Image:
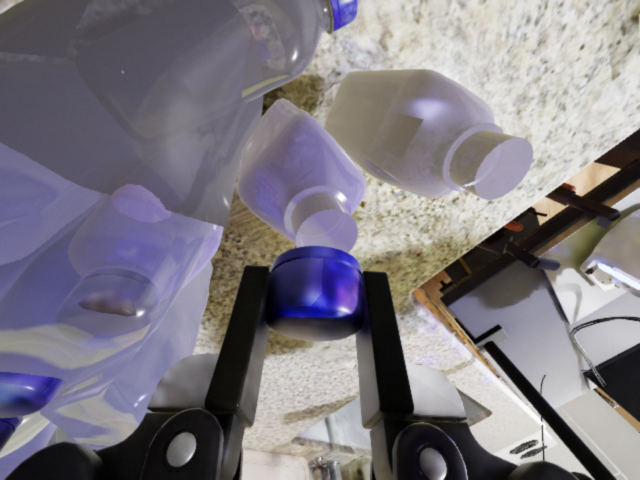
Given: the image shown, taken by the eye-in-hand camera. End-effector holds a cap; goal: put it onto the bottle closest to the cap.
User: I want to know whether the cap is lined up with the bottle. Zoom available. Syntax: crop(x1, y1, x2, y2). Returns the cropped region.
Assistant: crop(200, 130, 410, 340)
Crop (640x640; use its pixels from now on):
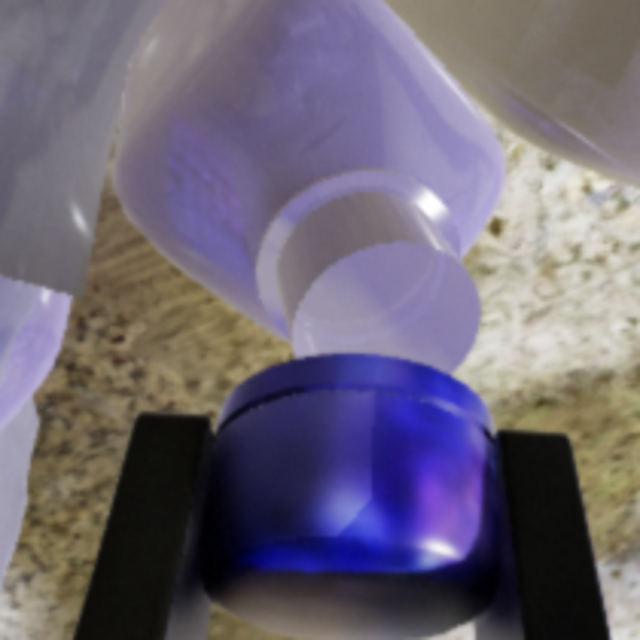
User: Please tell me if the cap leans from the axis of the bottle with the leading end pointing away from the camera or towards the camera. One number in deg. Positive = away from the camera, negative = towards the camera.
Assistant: -14
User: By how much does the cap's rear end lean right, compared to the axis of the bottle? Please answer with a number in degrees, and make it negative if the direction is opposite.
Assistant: -18
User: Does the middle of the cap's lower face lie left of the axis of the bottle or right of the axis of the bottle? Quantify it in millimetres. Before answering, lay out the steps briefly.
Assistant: Leading end at [356, 435], bottle at [388, 330]
Gap along the axis ≈ 18.8 mm
Pushed straight on, it lands at [327, 343]
Its miss has a component of 62.1 px left
Scale that way ≈ 7.52 px/mm
Offset = 62.1 / 7.52 = 8.3 mm
=> 8.3 mm left
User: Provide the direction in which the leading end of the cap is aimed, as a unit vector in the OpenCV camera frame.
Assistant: [0.03, -0.78, 0.62]
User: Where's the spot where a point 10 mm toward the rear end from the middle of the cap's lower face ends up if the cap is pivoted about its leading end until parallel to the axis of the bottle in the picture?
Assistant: [376, 498]
